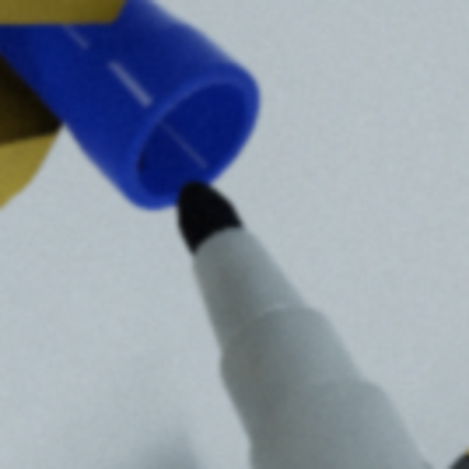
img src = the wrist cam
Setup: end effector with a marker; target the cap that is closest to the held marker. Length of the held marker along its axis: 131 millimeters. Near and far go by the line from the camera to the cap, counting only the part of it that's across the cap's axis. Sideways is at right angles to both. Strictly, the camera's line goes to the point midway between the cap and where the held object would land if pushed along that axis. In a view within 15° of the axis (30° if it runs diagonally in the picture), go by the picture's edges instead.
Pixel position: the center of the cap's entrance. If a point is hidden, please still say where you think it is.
(193, 140)
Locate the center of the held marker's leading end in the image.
(189, 186)
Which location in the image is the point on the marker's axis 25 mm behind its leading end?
(302, 398)
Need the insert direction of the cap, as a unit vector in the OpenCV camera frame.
[-0.64, -0.63, 0.44]
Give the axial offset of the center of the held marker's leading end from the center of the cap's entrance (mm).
2.8 mm
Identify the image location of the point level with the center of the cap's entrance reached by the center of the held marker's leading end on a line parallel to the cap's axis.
(167, 165)
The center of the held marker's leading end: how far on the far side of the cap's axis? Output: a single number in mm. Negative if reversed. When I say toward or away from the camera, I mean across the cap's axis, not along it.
-0.3
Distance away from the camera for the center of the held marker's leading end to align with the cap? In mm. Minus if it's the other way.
0.3
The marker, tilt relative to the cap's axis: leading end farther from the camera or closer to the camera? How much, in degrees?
farther, 16°
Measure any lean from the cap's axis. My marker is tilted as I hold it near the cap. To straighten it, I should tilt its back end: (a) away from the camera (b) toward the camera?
a
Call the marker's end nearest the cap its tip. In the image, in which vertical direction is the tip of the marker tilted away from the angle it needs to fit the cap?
Up
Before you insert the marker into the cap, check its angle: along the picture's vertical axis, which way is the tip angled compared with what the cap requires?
Up
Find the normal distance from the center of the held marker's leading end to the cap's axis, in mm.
2.8 mm
